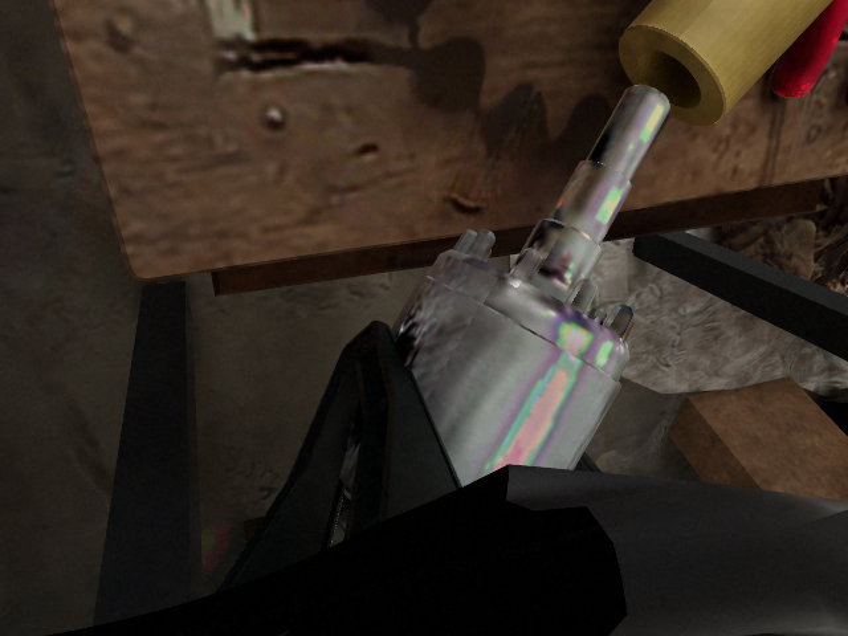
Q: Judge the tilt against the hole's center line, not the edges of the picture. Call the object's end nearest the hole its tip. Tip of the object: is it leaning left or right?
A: Left.
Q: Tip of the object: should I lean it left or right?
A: Right.
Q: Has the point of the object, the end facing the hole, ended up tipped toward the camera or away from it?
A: Away from it
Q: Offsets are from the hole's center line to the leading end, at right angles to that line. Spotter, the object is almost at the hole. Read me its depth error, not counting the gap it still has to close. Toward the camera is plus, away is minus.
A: +8.7 mm
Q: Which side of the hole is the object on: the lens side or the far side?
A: the lens side
